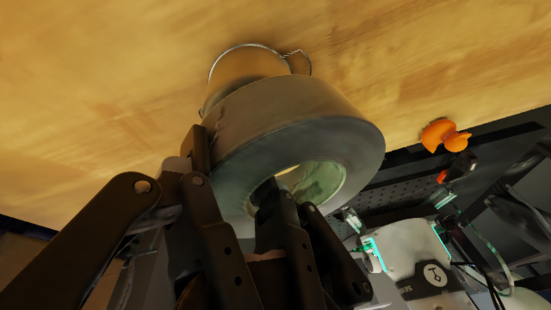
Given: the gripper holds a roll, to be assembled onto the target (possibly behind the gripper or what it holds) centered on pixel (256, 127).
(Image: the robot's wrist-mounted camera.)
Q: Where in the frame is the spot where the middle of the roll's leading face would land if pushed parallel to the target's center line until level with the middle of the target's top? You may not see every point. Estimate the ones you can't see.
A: (275, 139)

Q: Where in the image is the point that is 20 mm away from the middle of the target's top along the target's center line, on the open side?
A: (257, 142)

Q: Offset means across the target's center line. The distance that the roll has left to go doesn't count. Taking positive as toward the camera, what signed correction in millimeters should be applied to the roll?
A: +18 mm

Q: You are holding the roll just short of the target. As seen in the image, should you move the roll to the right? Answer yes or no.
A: No

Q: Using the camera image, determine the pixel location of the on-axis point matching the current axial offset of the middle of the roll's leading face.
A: (257, 139)

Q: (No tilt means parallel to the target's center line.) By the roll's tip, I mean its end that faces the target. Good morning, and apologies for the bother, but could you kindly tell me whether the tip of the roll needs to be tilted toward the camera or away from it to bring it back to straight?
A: Away

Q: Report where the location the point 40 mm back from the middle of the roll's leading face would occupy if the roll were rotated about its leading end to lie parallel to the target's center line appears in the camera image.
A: (284, 189)

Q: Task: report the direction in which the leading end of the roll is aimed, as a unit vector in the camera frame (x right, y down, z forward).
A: [-0.30, -0.71, 0.63]

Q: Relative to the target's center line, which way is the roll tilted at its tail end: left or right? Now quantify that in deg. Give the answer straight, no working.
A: Right, 10°

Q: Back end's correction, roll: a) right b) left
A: b

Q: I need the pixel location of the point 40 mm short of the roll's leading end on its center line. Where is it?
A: (293, 188)

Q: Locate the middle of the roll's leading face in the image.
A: (277, 151)
